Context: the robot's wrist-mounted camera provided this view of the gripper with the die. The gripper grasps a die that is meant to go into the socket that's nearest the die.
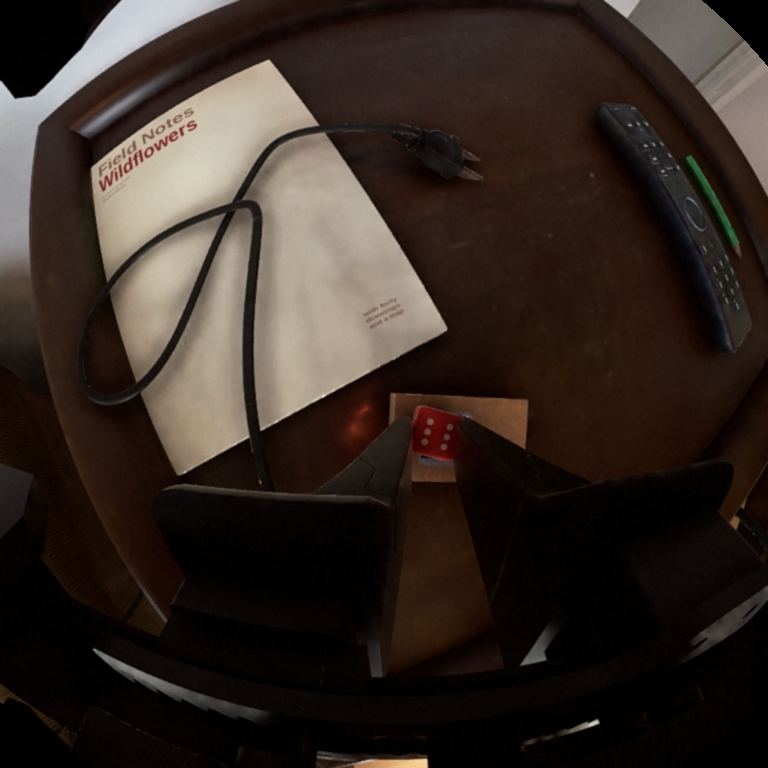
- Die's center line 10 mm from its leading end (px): (435, 433)
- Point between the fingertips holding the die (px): (426, 432)
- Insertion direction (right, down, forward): [-0.06, 0.03, 1.00]
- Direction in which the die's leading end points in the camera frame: [-0.01, 0.05, 1.00]
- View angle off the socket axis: 15°
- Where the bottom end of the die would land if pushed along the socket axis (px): (429, 430)
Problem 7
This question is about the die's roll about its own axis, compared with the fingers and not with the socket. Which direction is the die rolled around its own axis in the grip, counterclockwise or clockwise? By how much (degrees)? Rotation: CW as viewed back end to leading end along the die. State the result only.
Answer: Clockwise, 17°
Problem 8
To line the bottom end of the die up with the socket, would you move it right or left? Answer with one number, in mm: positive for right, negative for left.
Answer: 5.6
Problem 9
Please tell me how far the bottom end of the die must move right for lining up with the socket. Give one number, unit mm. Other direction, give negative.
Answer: 5.6
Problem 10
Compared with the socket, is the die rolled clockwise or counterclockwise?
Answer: Clockwise
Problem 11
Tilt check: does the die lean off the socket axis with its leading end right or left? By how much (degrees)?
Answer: Right, 3°
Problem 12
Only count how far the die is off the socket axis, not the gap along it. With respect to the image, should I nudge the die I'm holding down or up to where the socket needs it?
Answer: down
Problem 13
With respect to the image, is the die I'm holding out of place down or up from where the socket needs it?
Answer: up
